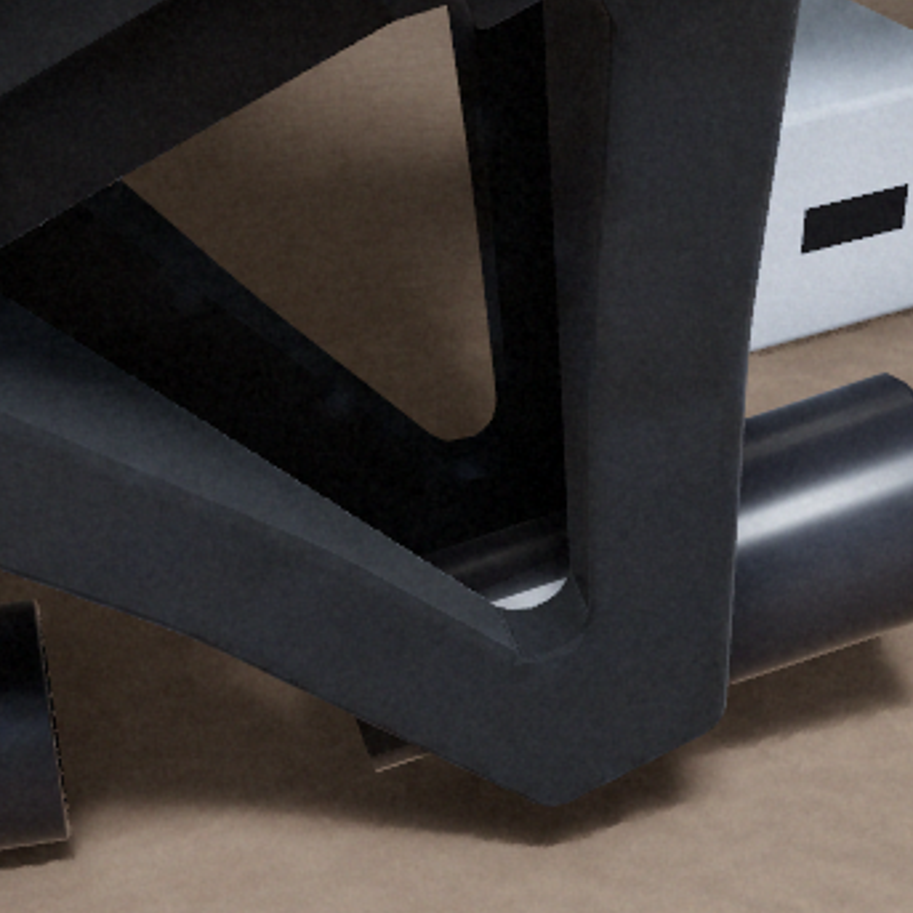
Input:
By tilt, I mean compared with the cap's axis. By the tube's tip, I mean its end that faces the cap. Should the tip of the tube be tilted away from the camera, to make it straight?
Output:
No
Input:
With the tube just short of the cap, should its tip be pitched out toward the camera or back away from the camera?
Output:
Out toward the camera
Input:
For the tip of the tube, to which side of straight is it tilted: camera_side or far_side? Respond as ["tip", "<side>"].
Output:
["tip", "far_side"]
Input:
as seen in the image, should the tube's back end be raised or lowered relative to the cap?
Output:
it should be lowered.
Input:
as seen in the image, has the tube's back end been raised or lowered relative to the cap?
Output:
it's been raised.
